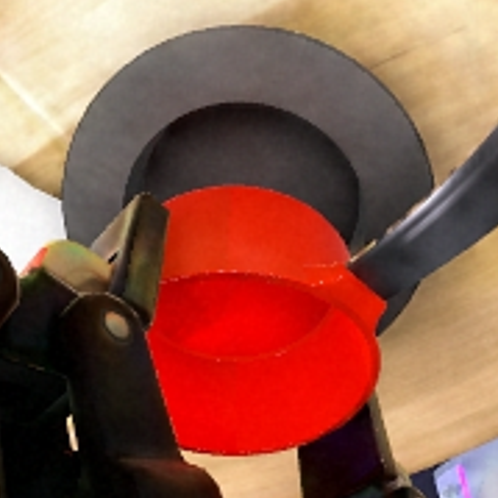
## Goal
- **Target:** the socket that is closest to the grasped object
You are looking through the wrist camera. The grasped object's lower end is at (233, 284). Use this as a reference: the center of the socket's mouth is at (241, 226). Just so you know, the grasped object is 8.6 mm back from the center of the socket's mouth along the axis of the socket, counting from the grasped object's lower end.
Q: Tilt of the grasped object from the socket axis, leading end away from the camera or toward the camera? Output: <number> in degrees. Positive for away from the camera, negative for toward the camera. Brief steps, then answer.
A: If it were straight, the grasped object would be seen about 30° from end-on
It's seen about 41° from end-on
Its rear end leans 41 - 30 = 11° away from the camera, so its leading end points toward the camera
So: -11

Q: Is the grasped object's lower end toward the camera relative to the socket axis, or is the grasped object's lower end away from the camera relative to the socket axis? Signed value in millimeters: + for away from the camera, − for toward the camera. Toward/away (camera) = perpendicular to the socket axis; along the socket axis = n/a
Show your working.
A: Leading end at (233, 284), socket at (241, 226)
Gap along the axis ≈ 8.6 mm
Pushed straight in, it lands at (238, 269)
Its miss has a component of 42.2 px away from the camera
Scale that way ≈ 3.44 px/mm
Offset = 42.2 / 3.44 = 12.3 mm
So: 12.3

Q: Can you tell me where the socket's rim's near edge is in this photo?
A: (276, 106)

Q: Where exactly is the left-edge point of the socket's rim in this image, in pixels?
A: (124, 191)

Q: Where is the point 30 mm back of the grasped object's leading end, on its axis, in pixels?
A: (232, 378)

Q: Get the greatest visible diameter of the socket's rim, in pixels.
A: 246 px

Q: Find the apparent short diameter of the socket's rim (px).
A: 227 px

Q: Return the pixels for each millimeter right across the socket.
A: 3.9

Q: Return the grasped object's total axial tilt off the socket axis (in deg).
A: 15°
